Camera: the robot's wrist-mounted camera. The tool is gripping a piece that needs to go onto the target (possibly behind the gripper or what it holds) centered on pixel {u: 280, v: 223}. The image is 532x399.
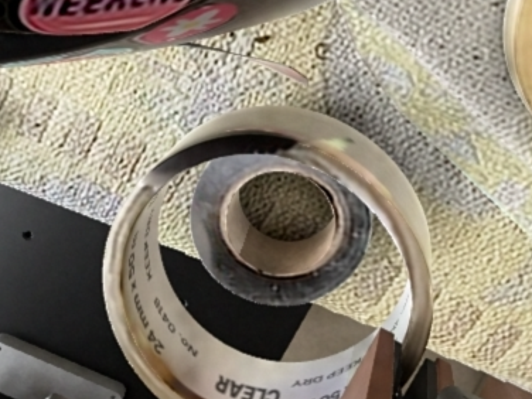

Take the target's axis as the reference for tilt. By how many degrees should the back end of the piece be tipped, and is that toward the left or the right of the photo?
5°, toward the right.

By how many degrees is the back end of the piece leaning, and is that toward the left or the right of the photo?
5°, toward the left.

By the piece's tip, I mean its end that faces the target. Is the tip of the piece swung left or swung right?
It's swung right.

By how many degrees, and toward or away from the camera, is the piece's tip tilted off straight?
5 degrees, away from the camera.

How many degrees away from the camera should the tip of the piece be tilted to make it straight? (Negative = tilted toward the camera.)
-5°

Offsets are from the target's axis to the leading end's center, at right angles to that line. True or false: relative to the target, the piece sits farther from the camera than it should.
False

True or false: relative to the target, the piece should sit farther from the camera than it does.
True

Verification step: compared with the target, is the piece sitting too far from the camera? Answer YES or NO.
NO

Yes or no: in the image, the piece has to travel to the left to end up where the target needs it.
Yes

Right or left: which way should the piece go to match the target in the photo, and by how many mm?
Left, 2.0 mm

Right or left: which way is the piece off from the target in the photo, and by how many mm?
Right, 2.0 mm
